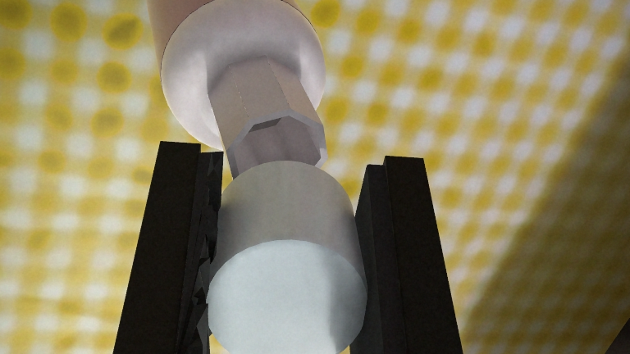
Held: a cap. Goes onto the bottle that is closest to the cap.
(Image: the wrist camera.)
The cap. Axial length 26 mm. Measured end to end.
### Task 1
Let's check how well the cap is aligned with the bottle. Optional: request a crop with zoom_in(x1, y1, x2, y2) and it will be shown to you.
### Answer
zoom_in(80, 44, 390, 354)
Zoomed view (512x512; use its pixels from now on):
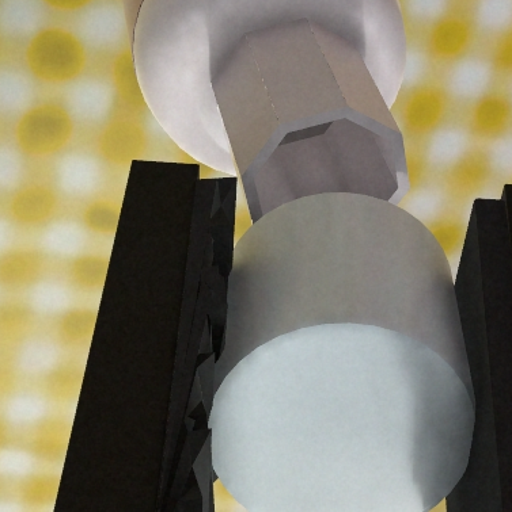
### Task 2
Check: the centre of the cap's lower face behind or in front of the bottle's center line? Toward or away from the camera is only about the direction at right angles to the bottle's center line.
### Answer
behind
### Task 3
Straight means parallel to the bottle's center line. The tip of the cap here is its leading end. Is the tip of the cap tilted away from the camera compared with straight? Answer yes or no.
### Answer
yes
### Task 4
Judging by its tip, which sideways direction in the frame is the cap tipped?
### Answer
Right
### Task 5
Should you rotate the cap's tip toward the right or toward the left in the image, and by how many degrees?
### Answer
Toward the left, 10°
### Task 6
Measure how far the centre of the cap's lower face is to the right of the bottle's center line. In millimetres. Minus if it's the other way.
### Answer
-4
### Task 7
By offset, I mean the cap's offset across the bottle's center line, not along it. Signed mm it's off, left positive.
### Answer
4 mm
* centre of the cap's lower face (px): [337, 293]
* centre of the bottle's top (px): [327, 184]
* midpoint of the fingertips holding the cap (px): [341, 273]
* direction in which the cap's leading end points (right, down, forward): [-0.05, -0.47, 0.88]
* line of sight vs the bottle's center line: 37°
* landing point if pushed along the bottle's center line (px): [312, 229]
